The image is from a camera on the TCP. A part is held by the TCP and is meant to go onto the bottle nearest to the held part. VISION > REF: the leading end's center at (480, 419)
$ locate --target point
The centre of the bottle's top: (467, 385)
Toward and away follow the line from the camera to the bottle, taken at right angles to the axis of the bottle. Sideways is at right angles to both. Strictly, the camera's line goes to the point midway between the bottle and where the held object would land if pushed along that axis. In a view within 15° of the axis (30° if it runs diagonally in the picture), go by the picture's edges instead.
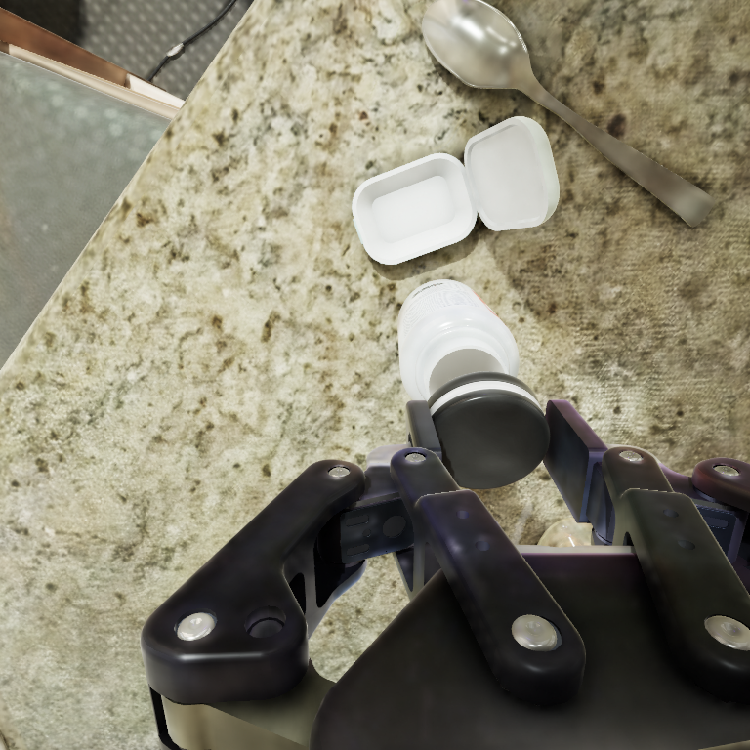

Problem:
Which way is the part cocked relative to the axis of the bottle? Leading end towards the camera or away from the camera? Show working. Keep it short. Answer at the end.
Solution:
If it were straight, the part would be seen about 26° from end-on
It's seen about 40° from end-on
Its back end leans 40 - 26 = 14° away from the camera, so its leading end points towards the camera
So: towards
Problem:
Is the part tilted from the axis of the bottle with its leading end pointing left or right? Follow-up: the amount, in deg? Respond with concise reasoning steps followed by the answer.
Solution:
Leading end at (480, 419)
10 mm back along its center line: (484, 438)
If it were straight, that would be at (485, 431)
The difference has a component of 2.9 px left
At about 3.14 px/mm, that's 2.9 / 3.14 = 0.9 mm
Its back end leans asin(0.9 / 10) = 5° that way, so its leading end points right
So: 5° right
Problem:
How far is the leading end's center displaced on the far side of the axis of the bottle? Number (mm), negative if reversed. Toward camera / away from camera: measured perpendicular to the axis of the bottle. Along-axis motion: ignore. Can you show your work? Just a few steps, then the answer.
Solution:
Leading end at (480, 419), bottle at (467, 385)
Gap along the axis ≈ 22.5 mm
Pushed straight on, it lands at (470, 395)
Its miss has a component of 10.3 px away from the camera
Scale that way ≈ 2.45 px/mm
Offset = 10.3 / 2.45 = 4.2 mm
So: 4.2
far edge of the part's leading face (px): (497, 458)
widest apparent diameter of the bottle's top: 85 px
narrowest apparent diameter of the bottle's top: 77 px
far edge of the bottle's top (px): (481, 420)
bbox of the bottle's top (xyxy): [425, 345, 509, 423]
